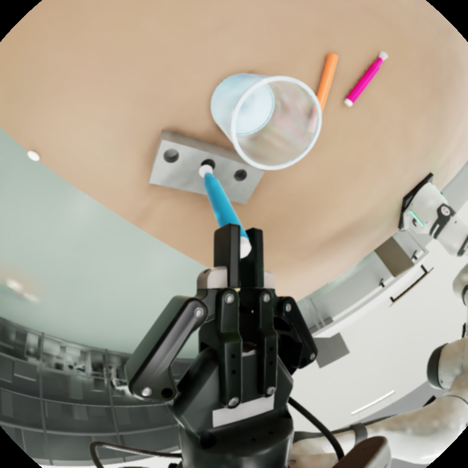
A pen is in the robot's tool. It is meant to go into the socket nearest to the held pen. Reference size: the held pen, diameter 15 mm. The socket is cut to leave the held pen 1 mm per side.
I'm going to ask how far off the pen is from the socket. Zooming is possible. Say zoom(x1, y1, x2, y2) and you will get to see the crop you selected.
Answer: zoom(150, 140, 250, 240)
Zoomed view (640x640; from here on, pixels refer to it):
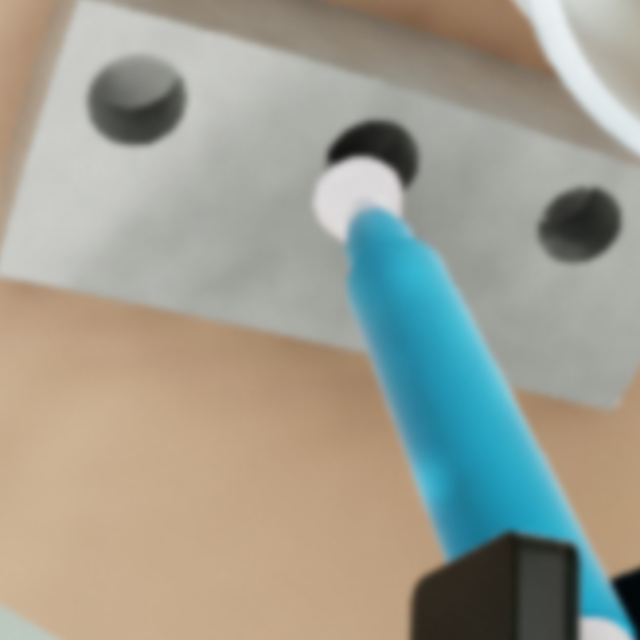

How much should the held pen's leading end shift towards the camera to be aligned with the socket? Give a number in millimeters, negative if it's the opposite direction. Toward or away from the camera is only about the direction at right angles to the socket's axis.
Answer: -2.7

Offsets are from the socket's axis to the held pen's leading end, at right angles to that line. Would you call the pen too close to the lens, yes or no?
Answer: Yes

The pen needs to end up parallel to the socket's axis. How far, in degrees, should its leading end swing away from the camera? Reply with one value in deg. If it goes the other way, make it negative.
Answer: -5

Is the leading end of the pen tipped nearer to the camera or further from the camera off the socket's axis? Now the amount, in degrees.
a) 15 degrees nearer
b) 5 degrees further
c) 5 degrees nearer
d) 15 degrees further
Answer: b

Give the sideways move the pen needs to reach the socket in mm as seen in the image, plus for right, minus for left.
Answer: +4.7 mm

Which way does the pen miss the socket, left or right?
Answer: left
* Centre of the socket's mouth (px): [372, 163]
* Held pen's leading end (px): [356, 194]
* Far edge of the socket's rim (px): [388, 201]
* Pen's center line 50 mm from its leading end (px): [417, 330]
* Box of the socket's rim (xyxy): [325, 120, 419, 204]
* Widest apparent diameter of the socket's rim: 95 px
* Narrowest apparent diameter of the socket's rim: 82 px
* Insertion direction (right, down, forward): [-0.29, -0.69, 0.66]
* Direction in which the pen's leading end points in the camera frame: [-0.28, -0.63, 0.72]
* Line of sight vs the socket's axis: 29 degrees
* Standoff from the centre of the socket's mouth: 12.9 mm
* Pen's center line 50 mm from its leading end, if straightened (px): [422, 356]
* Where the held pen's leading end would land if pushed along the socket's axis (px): [342, 161]
